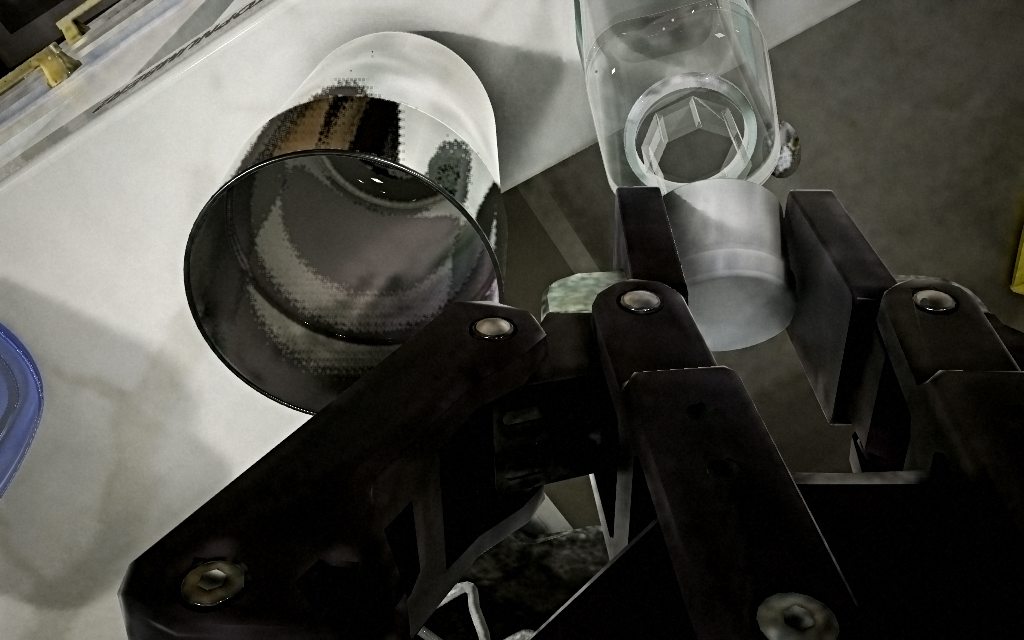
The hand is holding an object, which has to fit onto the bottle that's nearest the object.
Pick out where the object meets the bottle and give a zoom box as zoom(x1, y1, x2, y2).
zoom(580, 0, 890, 310)
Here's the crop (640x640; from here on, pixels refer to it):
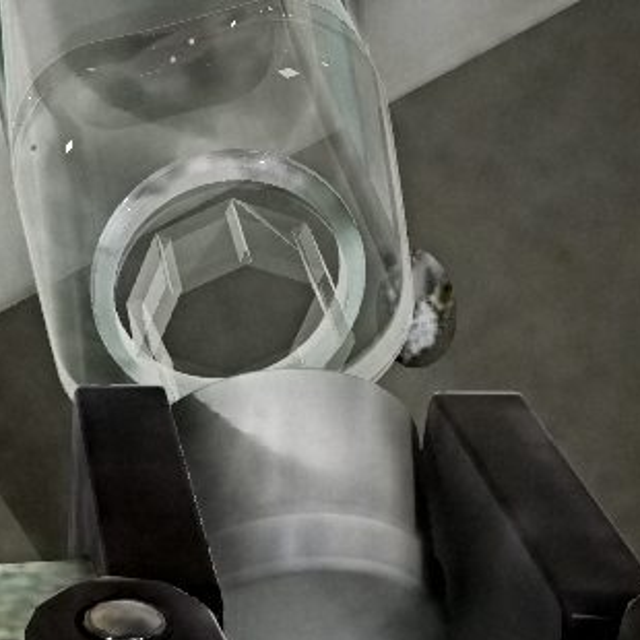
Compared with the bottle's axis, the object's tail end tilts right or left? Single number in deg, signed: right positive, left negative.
-6
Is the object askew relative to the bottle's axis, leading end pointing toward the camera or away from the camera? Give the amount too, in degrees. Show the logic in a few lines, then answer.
Leading end at [272, 457]
10 mm back along its center line: [285, 558]
If it were straight, that would be at [289, 519]
The difference has a component of 42.4 px away from the camera
At about 10.87 px/mm, that's 42.4 / 10.87 = 3.9 mm
Its tail end leans asin(3.9 / 10) = 23° that way, so its leading end points toward the camera
Final answer: toward, 23°
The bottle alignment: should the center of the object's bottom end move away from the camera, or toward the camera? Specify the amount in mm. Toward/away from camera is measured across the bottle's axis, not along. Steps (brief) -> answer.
Leading end at [272, 457], bottle at [244, 349]
Gap along the axis ≈ 10.6 mm
Pushed straight on, it lands at [256, 398]
Its miss has a component of 50.1 px away from the camera
Scale that way ≈ 10.49 px/mm
Offset = 50.1 / 10.49 = 4.8 mm
Final answer: toward, 4.8 mm
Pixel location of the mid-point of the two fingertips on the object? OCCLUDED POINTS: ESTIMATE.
[276, 494]
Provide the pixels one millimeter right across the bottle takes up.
12.1
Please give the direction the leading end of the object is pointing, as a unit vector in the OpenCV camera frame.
[0.00, -0.85, 0.53]
